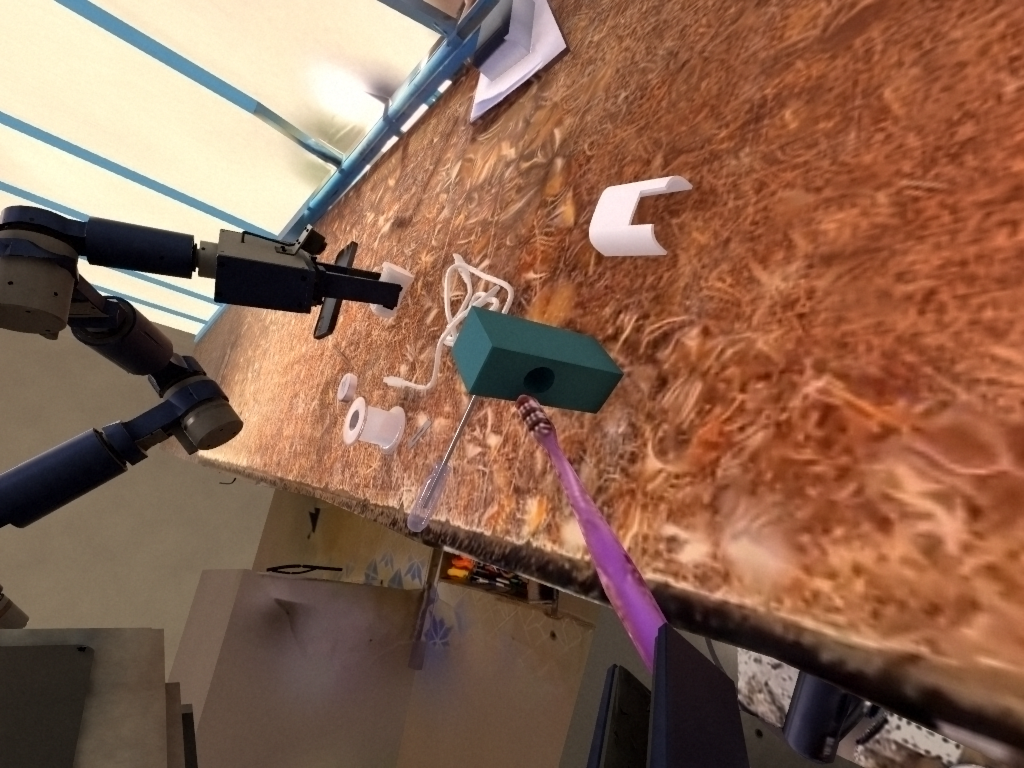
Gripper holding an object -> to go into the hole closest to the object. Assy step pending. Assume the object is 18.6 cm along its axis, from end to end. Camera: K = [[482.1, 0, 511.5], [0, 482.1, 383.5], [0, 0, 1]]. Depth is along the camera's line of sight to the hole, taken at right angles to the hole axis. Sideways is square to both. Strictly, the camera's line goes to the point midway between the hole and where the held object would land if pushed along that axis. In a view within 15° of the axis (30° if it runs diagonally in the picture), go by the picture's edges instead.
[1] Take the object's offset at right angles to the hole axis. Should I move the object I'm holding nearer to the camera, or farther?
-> I should move it nearer.
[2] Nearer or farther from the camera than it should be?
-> farther
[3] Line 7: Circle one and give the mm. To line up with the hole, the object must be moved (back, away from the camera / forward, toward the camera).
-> Forward, toward the camera, 1.5 mm
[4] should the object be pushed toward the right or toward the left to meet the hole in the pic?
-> toward the right
